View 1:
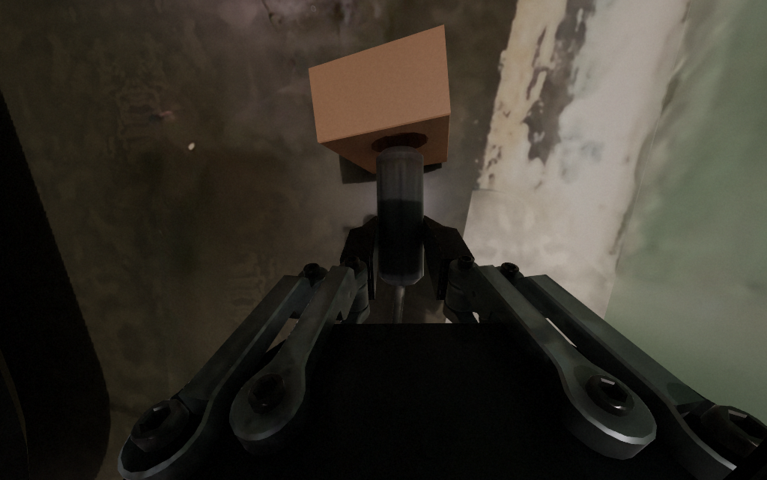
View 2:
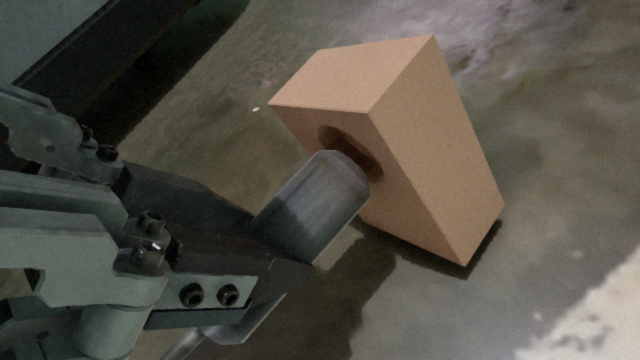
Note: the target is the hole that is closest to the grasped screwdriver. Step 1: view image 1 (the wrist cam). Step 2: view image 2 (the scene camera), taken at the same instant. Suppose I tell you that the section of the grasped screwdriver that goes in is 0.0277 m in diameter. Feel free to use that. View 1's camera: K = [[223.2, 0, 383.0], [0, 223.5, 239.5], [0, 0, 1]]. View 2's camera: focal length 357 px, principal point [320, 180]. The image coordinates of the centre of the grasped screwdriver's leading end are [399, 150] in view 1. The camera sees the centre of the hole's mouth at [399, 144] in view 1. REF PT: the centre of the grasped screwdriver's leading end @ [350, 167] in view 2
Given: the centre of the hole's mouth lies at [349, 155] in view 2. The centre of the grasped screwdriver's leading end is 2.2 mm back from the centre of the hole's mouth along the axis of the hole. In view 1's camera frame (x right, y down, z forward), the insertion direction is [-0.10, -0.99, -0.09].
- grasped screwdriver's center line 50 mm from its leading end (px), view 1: [399, 237]
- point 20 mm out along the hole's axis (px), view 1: [402, 180]
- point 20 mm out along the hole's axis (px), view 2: [317, 194]
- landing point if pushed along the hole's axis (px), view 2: [354, 163]
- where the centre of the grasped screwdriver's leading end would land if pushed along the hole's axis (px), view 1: [399, 146]

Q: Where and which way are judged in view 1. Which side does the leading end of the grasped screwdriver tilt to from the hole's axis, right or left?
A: right

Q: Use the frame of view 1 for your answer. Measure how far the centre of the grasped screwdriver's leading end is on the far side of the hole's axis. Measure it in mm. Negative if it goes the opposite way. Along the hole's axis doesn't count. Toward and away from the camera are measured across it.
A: 5
